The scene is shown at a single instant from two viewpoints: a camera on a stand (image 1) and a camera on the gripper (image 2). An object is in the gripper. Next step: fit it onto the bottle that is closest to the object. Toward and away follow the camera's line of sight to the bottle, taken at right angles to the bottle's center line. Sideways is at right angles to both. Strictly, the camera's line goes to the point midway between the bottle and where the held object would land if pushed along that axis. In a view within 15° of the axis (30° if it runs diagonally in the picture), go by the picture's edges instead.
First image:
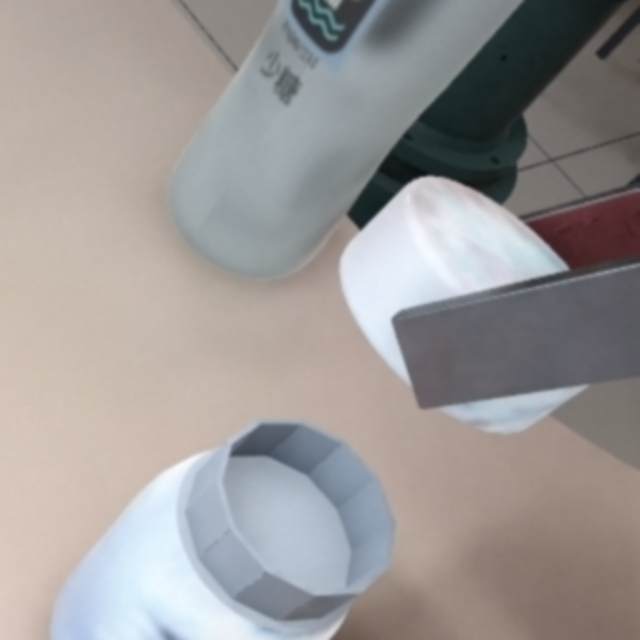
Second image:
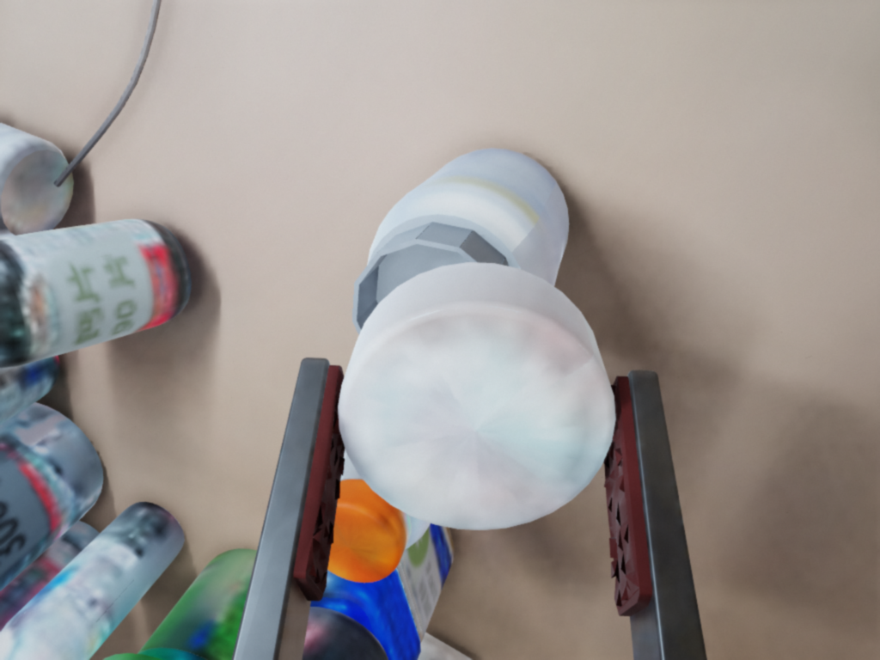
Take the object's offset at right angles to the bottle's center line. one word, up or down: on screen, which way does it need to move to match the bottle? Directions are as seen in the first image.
down
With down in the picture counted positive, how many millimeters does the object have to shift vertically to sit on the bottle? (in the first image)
9 mm
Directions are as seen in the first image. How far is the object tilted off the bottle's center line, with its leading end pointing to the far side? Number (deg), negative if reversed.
-12
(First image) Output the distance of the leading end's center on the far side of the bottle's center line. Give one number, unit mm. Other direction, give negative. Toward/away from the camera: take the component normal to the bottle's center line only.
+21
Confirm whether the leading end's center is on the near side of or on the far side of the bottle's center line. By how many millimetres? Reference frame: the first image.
Far side, 21 mm
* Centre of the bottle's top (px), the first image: [308, 502]
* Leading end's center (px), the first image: [436, 333]
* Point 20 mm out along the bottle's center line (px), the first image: [358, 460]
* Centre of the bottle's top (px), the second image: [428, 319]
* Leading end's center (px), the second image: [475, 373]
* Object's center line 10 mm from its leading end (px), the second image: [475, 400]
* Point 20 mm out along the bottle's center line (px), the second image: [406, 351]
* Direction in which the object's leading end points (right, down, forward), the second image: [0.05, -0.47, 0.88]
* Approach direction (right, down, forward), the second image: [0.26, -0.41, 0.87]
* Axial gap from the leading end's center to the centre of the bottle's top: 40 mm
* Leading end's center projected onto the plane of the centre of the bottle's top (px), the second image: [507, 302]
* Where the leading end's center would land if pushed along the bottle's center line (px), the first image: [329, 430]
